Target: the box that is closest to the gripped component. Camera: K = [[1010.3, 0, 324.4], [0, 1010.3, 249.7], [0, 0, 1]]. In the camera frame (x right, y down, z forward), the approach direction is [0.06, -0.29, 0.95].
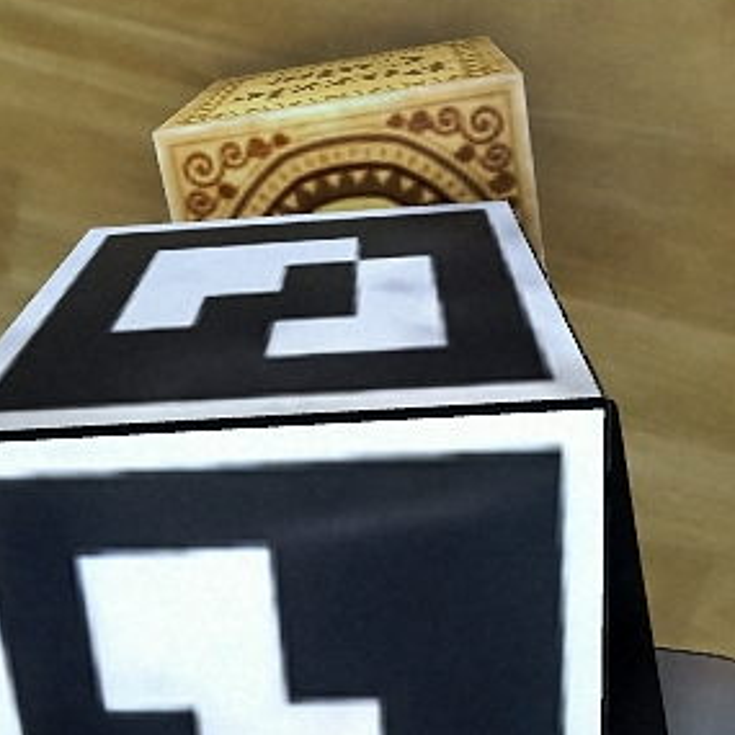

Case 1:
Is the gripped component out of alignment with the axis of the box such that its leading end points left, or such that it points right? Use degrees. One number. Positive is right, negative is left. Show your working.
Leading end at x=314, y=404
50 mm back along its center line: x=290, y=659
If it were straight, that would be at x=274, y=644
The difference has a component of 18.2 px right
At about 10.91 px/mm, that's 18.2 / 10.91 = 1.7 mm
Its back end leans asin(1.7 / 50) = 2° that way, so its leading end points left
=> -2

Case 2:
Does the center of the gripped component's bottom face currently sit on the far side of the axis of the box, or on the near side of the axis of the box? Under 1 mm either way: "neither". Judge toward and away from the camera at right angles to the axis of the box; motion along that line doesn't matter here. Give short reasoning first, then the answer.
Leading end at x=314, y=404, box at x=363, y=280
Gap along the axis ≈ 26.2 mm
Pushed straight on, it lands at x=326, y=333
Its miss has a component of 57.8 px to the far side
Scale that way ≈ 5.8 px/mm
Offset = 57.8 / 5.8 = 10.0 mm
=> far side

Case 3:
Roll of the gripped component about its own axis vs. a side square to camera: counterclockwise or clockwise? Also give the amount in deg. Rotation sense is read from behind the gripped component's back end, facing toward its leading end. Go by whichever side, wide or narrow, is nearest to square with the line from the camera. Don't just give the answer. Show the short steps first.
Across its leading end, its midline runs from x=117, y=415 to x=515, y=392
Square to the camera, that would run from x=115, y=385 to x=513, y=422
So it's rolled about 10° counterclockwise
=> counterclockwise, 10°

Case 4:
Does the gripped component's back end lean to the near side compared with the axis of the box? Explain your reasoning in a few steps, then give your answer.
If it were straight, the gripped component would be seen about 26° from end-on
It's seen about 28° from end-on
Its back end leans 28 - 26 = 2° to the far side, so its leading end points to the near side
=> no

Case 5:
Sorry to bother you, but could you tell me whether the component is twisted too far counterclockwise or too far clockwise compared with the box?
Clockwise
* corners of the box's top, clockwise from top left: x=148, y=131, x=524, y=69, x=565, y=420, x=223, y=463
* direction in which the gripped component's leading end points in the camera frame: [0.03, -0.33, 0.94]
